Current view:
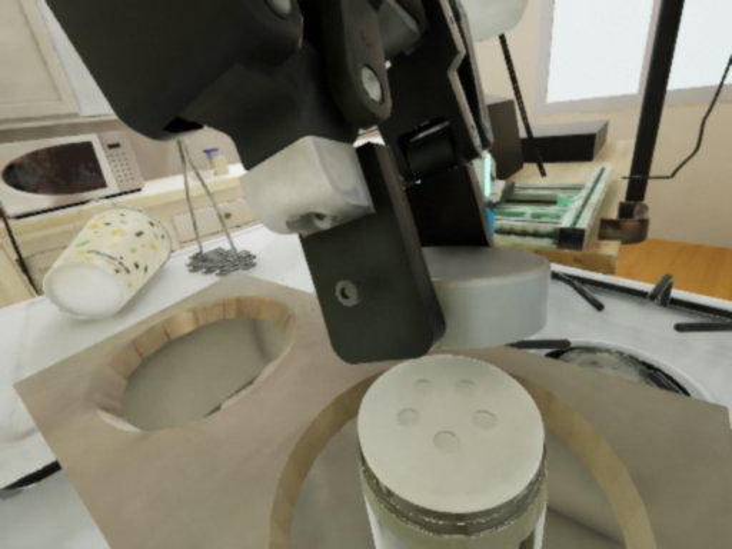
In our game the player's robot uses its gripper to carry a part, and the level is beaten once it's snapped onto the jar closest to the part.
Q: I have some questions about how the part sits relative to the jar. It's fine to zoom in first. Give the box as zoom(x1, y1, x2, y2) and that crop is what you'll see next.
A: zoom(220, 169, 600, 549)
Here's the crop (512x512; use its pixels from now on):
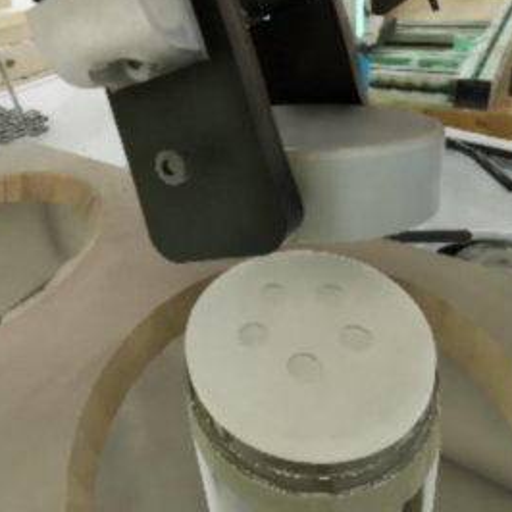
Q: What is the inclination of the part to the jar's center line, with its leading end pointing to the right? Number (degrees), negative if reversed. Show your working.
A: Leading end at (304, 192)
10 mm back along its center line: (303, 138)
If it were straight, that would be at (301, 143)
The difference has a component of 2.8 px to the right
At about 5.84 px/mm, that's 2.8 / 5.84 = 0.5 mm
Its top leans asin(0.5 / 10) = 3° that way, so its leading end points to the left
=> -3
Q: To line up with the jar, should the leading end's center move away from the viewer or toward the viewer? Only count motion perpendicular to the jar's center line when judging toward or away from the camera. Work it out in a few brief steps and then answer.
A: Leading end at (304, 192), jar at (302, 323)
Gap along the axis ≈ 14.5 mm
Pushed straight on, it lands at (307, 255)
Its miss has a component of 67.8 px away from the viewer
Scale that way ≈ 3.96 px/mm
Offset = 67.8 / 3.96 = 17.1 mm
=> toward
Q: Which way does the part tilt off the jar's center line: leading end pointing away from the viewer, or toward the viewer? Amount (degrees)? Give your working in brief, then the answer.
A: Leading end at (304, 192)
10 mm back along its center line: (303, 138)
If it were straight, that would be at (301, 143)
The difference has a component of 6.1 px away from the viewer
At about 2.52 px/mm, that's 6.1 / 2.52 = 2.4 mm
Its top leans asin(2.4 / 10) = 14° that way, so its leading end points toward the viewer
=> 14° toward
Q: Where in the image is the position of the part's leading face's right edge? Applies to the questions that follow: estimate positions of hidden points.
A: (436, 193)
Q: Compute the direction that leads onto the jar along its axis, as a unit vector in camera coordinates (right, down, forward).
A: [0.14, 0.89, 0.43]
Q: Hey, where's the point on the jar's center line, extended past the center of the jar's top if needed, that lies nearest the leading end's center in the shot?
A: (297, 253)
